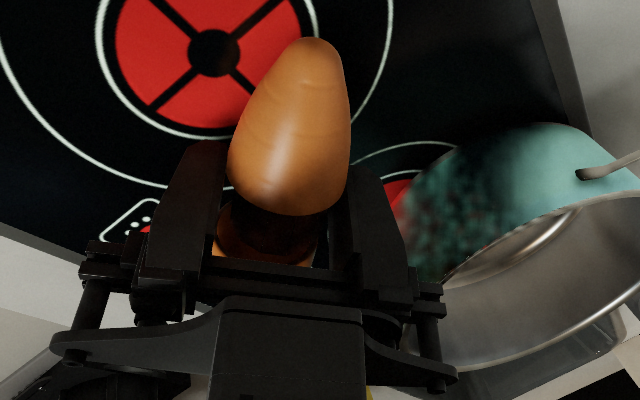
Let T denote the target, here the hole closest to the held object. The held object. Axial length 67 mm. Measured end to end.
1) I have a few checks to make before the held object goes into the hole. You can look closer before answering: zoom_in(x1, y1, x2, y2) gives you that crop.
zoom_in(50, 0, 430, 380)
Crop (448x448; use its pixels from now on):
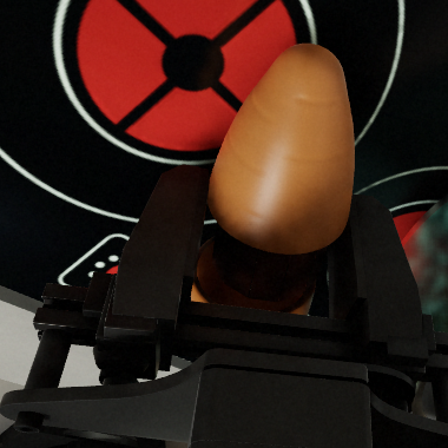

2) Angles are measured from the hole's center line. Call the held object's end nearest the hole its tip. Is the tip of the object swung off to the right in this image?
No.

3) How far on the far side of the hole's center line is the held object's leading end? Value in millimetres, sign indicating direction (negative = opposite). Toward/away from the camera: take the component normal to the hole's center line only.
+2

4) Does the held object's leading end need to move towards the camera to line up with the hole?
yes

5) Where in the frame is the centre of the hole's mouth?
(254, 269)

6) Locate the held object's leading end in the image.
(265, 259)

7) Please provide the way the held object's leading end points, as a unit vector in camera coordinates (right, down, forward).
[-0.23, 0.70, 0.67]

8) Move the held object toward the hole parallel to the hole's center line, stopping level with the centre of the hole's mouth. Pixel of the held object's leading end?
(265, 266)

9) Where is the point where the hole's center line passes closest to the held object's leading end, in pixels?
(255, 263)

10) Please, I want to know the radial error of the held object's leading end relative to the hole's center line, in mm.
4 mm
